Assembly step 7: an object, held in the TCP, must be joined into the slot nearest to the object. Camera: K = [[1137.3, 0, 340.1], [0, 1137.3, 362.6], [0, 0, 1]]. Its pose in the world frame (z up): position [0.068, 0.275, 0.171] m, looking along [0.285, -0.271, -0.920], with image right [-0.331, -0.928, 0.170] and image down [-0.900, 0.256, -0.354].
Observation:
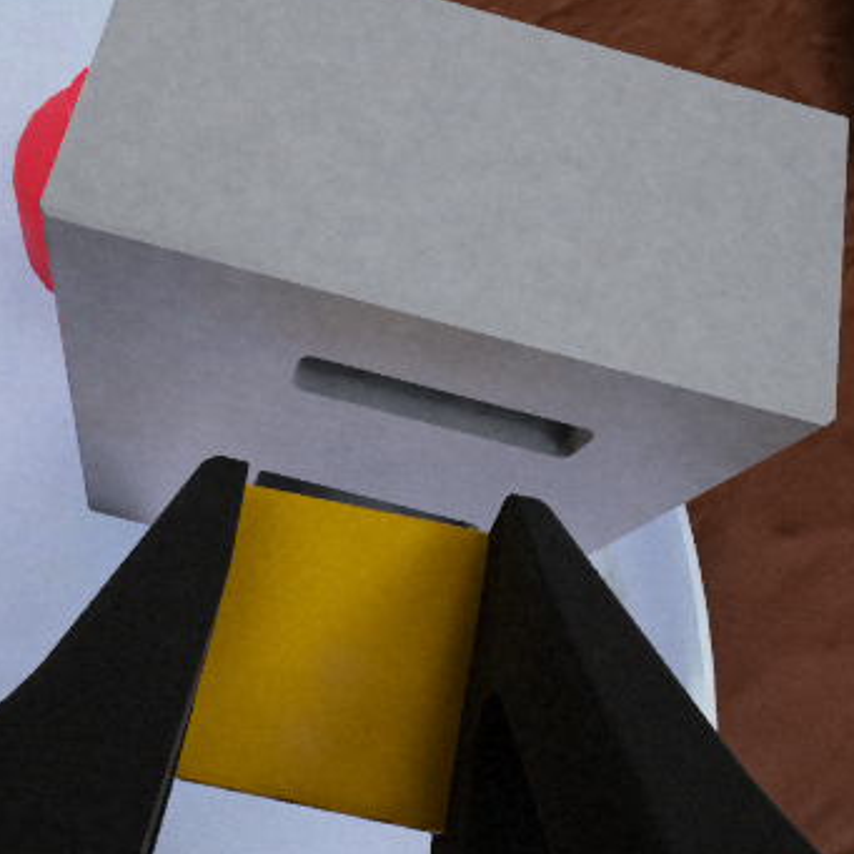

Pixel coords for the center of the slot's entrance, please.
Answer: (440, 409)
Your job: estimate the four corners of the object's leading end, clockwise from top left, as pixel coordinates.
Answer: (226, 476), (507, 533), (496, 545), (230, 491)
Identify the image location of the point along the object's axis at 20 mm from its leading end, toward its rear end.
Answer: (315, 767)
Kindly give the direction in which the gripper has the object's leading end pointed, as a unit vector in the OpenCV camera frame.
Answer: [0.19, -0.93, 0.32]
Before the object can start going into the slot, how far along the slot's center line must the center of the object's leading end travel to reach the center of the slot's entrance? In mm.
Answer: 10 mm
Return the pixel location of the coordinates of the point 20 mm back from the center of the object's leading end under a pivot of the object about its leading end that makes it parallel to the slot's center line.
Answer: (310, 765)
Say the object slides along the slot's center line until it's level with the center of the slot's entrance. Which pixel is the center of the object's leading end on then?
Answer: (388, 398)
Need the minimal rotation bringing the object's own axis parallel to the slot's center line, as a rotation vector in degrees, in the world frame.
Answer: [2, 3, -1]
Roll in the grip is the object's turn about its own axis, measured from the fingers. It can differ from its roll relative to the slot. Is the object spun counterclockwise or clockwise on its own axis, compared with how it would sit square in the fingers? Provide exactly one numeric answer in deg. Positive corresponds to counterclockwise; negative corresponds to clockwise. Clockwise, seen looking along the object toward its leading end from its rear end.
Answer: +7
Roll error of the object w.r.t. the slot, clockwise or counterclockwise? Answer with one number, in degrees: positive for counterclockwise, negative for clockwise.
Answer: +7
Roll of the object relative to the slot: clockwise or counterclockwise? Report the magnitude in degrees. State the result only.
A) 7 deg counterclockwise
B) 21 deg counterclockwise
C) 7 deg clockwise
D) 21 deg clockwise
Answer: A
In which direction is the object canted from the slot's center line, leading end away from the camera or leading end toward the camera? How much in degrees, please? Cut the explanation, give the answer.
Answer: Toward, 4 deg
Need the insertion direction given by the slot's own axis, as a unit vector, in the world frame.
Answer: [0.85, -0.53, 0.00]
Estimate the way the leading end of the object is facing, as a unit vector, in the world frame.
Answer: [0.86, -0.50, 0.07]
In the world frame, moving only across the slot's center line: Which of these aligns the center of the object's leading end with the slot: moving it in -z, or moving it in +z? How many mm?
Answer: +z, 1 mm
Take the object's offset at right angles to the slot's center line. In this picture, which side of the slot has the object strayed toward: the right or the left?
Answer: It has strayed toward the left.
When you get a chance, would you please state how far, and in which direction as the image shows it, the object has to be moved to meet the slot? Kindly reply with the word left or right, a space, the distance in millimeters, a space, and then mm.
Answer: right 4 mm
